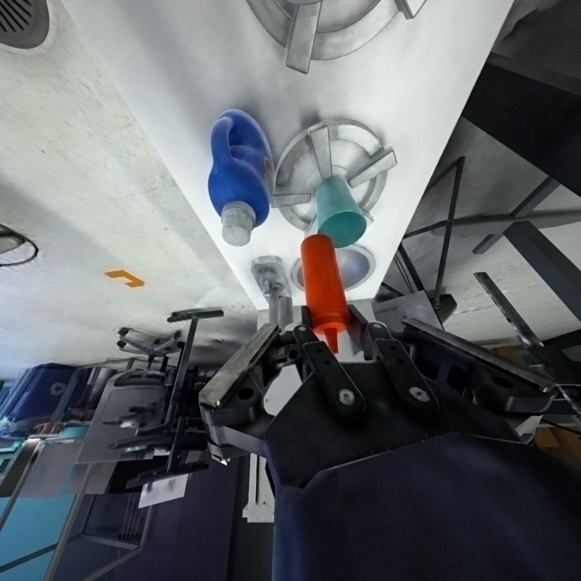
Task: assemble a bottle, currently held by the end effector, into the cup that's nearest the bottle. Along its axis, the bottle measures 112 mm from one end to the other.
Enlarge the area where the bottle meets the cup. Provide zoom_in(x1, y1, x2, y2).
zoom_in(210, 170, 440, 400)
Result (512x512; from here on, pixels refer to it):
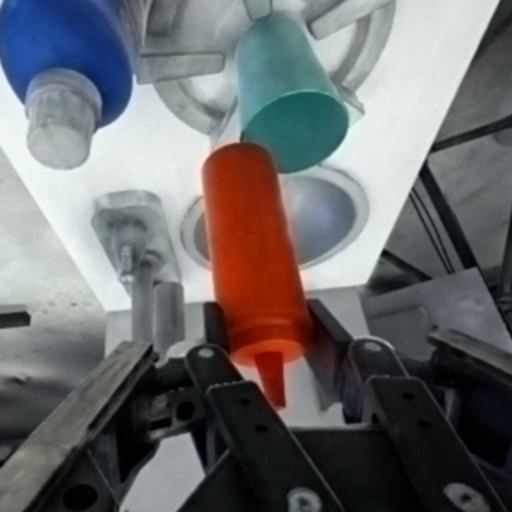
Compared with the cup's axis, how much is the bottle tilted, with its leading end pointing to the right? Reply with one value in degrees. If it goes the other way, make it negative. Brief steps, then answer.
Leading end at (237, 169)
50 mm back along its center line: (251, 257)
If it were straight, that would be at (251, 258)
The difference has a component of 0.7 px to the right
At about 2.45 px/mm, that's 0.7 / 2.45 = 0.3 mm
Its rear end leans asin(0.3 / 50) = 0° that way
=> 0
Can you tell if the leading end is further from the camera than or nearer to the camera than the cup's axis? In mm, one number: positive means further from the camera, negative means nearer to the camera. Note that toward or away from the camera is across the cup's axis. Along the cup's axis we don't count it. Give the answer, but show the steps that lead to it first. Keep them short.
Leading end at (237, 169), cup at (293, 136)
Gap along the axis ≈ 5.3 mm
Pushed straight in, it lands at (236, 161)
Its miss has a component of 9.6 px further from the camera
Scale that way ≈ 1.56 px/mm
Offset = 9.6 / 1.56 = 6.2 mm
=> 6.2
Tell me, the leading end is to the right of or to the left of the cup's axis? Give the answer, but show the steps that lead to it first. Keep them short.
Leading end at (237, 169), cup at (293, 136)
Gap along the axis ≈ 5.3 mm
Pushed straight in, it lands at (236, 161)
Its miss has a component of 61.7 px to the left
Scale that way ≈ 2.21 px/mm
Offset = 61.7 / 2.21 = 27.9 mm
=> left
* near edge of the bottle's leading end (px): (229, 142)
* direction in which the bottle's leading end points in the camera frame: [-0.05, -0.84, 0.54]
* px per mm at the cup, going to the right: 2.3
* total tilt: 1 degree
